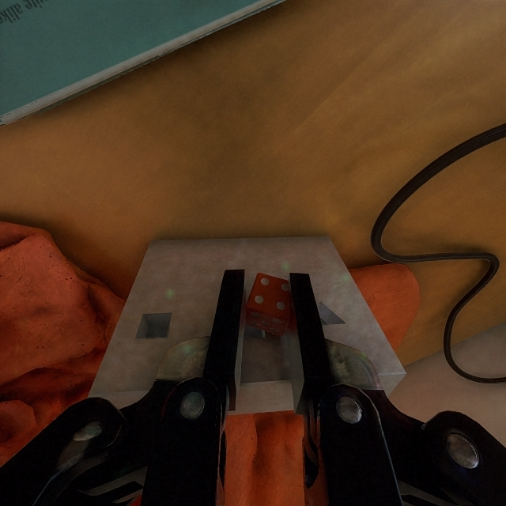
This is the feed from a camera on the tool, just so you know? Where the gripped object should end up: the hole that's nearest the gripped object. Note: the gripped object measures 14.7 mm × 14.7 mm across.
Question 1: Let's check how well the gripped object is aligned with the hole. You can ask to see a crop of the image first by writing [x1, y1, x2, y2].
[190, 260, 340, 410]
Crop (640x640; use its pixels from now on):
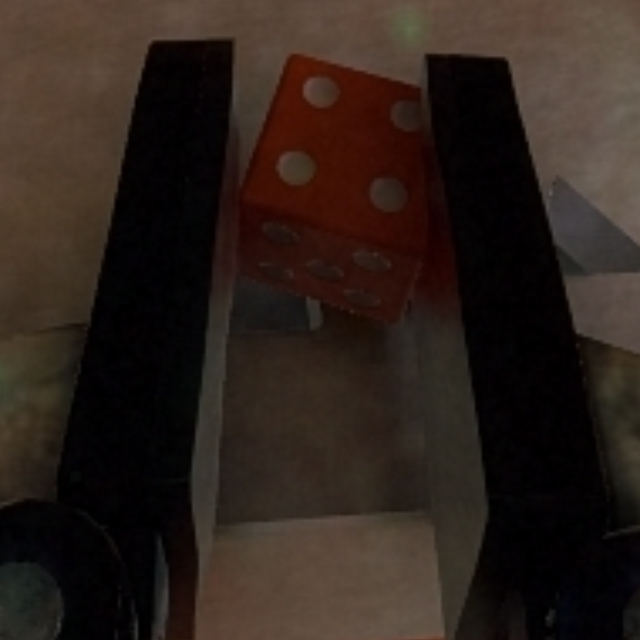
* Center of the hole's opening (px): (226, 257)
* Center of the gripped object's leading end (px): (337, 227)
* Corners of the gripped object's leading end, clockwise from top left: (282, 135), (435, 179), (400, 329), (233, 278)
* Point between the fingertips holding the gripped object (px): (326, 129)
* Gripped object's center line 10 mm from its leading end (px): (347, 173)
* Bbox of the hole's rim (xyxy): [137, 186, 323, 339]
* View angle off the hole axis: 36.8 deg
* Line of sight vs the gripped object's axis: 25.8 deg
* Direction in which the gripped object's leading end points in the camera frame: [-0.03, 0.63, 0.78]
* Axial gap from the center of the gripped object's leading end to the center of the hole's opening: 6.5 mm
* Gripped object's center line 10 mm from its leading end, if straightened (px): (345, 150)
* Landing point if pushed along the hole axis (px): (332, 271)
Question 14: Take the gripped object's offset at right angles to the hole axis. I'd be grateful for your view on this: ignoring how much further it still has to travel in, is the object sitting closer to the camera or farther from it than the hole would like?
closer
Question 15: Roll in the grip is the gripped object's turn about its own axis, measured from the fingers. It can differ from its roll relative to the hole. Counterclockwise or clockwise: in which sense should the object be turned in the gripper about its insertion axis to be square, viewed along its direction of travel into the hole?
Counterclockwise
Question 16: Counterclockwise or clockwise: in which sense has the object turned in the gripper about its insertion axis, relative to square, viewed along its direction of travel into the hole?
Clockwise
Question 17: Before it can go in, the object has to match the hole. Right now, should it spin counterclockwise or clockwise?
counterclockwise
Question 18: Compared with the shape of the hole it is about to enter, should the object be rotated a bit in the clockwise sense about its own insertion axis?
No
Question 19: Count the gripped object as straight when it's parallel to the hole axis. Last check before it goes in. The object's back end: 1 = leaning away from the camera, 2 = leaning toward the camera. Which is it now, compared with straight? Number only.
2
